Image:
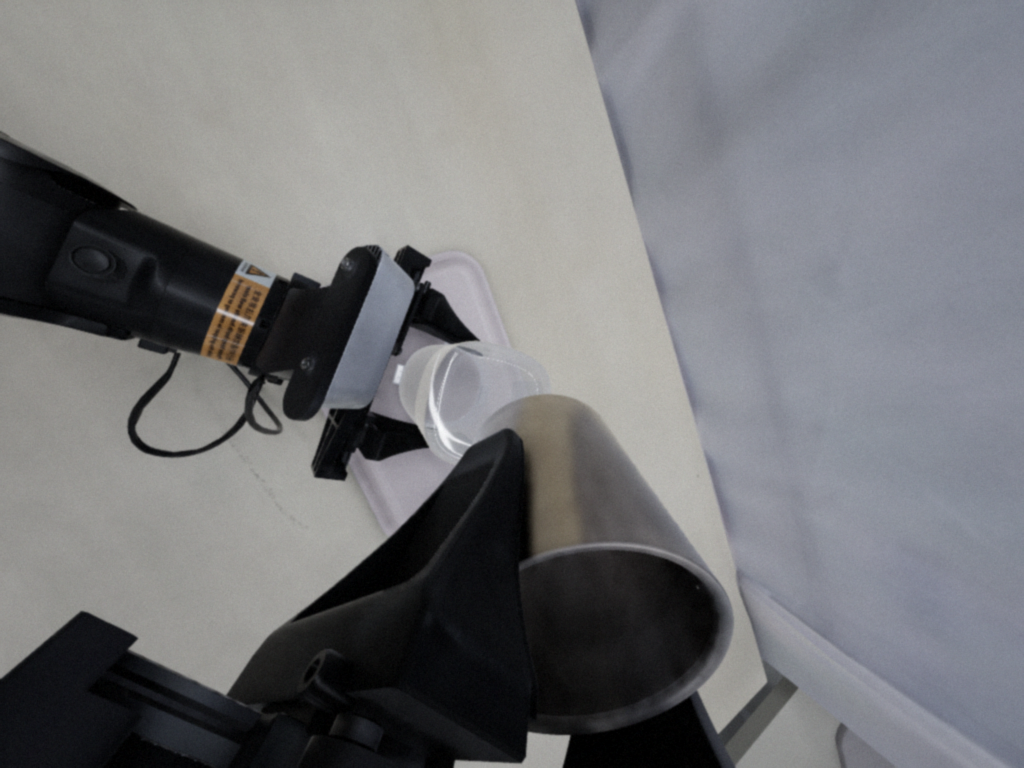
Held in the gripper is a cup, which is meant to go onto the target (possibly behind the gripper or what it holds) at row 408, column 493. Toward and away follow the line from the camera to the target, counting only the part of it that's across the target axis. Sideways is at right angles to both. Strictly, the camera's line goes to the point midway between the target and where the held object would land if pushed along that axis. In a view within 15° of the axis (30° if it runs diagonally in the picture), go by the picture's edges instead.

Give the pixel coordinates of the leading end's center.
(543, 462)
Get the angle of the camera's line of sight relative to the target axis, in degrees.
19
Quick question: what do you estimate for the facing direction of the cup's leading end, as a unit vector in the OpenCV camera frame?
[-0.05, -0.35, 0.93]
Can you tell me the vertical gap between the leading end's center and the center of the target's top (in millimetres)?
20
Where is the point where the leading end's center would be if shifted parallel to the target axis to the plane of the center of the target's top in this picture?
(526, 451)
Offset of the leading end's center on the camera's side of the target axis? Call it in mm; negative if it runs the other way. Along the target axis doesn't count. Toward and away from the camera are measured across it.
-28
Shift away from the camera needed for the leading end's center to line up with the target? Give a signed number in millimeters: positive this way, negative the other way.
-28
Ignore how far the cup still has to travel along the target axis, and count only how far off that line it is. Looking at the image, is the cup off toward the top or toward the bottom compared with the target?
It's off toward the bottom of the image.
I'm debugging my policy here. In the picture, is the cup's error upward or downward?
Downward
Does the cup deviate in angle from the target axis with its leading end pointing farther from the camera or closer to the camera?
farther
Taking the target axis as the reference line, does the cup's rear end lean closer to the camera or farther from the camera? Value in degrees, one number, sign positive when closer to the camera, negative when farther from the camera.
6
